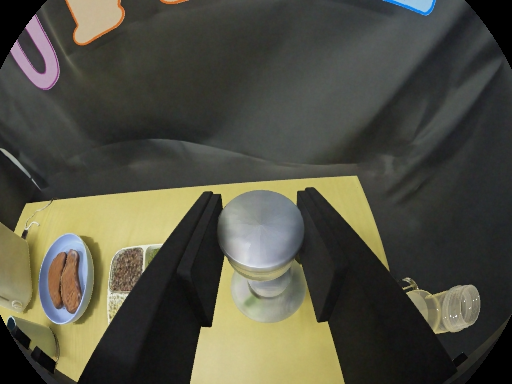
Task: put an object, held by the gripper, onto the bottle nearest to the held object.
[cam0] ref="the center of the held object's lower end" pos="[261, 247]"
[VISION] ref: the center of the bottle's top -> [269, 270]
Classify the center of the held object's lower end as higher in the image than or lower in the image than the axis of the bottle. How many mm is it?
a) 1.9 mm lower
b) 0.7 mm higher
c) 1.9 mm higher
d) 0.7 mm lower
c
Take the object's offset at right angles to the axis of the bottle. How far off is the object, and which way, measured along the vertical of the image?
1.9 mm toward the top
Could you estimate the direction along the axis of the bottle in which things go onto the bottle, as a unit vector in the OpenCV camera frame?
[0.05, 0.59, 0.80]
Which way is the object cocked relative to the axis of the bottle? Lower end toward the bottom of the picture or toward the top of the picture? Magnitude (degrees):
up, 1 degree
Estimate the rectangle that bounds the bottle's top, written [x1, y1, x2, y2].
[245, 248, 292, 293]
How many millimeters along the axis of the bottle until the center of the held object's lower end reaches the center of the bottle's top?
Hard to tell from nearly end-on: about 30 to 42 mm. A look from the side would help.
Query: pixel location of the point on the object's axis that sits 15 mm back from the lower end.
[260, 233]
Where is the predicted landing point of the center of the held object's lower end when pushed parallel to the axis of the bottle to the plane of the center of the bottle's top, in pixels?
[262, 267]
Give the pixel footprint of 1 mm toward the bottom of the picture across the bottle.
1.7
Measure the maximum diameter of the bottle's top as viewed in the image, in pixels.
48 px
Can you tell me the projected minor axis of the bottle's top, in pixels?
45 px
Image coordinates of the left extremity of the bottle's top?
[245, 270]
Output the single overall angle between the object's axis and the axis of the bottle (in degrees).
2 degrees
